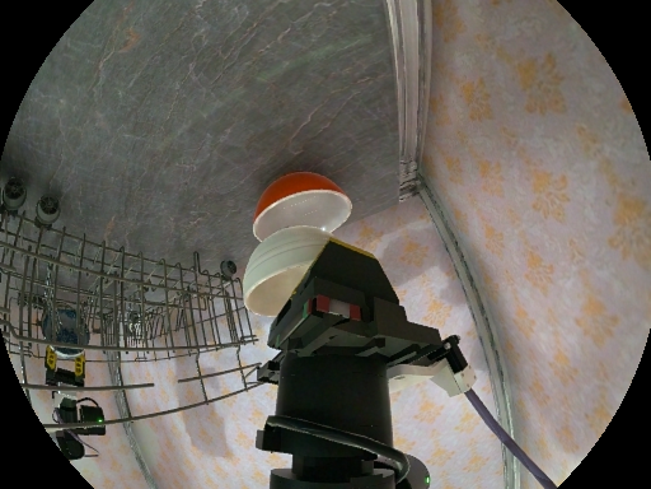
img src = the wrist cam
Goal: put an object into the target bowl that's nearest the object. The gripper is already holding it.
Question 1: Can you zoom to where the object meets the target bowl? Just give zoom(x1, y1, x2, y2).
zoom(140, 90, 410, 360)
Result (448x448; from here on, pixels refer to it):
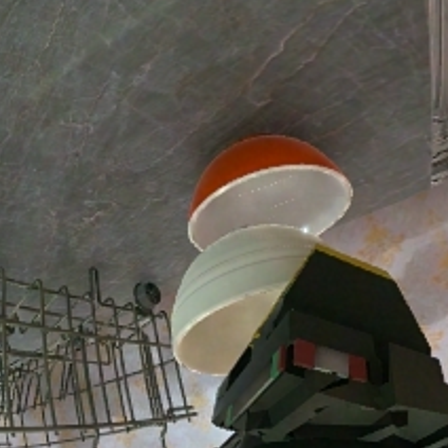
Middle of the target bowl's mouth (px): (272,219)
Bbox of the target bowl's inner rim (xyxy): [193, 170, 347, 256]
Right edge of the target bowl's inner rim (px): (349,199)
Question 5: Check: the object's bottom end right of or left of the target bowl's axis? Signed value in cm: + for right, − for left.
-2.0
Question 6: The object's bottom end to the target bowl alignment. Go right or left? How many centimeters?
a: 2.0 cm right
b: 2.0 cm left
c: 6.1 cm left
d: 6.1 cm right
a
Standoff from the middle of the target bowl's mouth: 2.2 cm
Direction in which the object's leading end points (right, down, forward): [-0.29, -0.80, 0.53]
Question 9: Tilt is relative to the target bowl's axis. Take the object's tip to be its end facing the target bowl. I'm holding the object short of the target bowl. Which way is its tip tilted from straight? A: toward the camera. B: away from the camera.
B
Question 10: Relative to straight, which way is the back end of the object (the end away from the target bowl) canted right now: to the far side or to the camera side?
Camera side
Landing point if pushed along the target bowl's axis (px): (242,219)
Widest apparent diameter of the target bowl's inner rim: 160 px
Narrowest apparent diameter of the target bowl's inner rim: 76 px
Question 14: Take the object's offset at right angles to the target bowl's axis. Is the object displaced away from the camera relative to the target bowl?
No
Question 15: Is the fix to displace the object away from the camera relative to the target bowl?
Yes
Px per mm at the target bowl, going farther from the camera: 0.7
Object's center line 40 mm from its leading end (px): (265,303)
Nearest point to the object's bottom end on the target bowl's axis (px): (281,248)
